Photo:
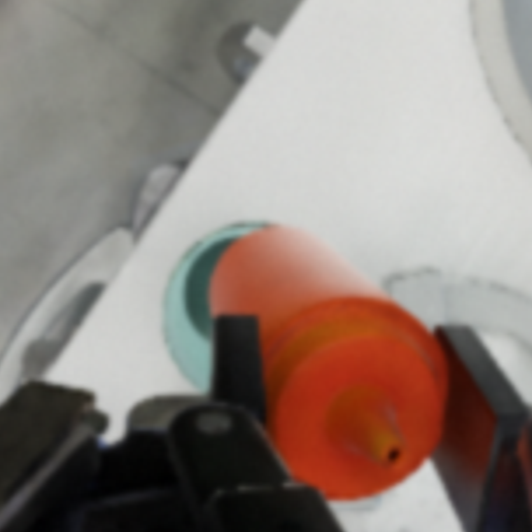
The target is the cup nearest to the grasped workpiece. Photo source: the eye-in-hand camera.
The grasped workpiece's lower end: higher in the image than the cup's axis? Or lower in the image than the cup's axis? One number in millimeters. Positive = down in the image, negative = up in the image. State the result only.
-6
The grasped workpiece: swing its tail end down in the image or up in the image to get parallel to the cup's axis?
up
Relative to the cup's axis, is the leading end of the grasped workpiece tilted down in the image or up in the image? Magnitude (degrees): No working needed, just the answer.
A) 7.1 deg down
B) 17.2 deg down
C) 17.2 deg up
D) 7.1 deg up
D
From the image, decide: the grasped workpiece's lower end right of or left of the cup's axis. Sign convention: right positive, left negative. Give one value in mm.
5
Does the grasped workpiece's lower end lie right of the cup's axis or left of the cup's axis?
right
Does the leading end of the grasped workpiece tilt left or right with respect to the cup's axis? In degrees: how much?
3.1 deg left
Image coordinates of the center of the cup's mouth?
(256,316)
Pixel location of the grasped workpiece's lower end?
(278,294)
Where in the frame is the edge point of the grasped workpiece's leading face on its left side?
(208,294)
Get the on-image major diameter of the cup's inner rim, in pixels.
180
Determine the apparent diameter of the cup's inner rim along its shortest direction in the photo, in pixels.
176
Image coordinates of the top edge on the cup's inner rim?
(256,225)
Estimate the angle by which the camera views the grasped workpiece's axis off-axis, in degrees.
14.8
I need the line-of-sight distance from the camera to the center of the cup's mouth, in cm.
24.7 cm
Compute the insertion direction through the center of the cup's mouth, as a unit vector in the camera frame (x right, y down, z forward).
[0.04, -0.03, 1.00]
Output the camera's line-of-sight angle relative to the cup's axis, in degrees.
7.5
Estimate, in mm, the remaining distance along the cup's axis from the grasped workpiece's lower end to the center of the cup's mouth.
Can't tell exactly from nearly end-on: probably 0 to 12 mm. A look from the side would help.
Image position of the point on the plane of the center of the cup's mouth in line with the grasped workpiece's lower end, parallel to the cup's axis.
(276,292)
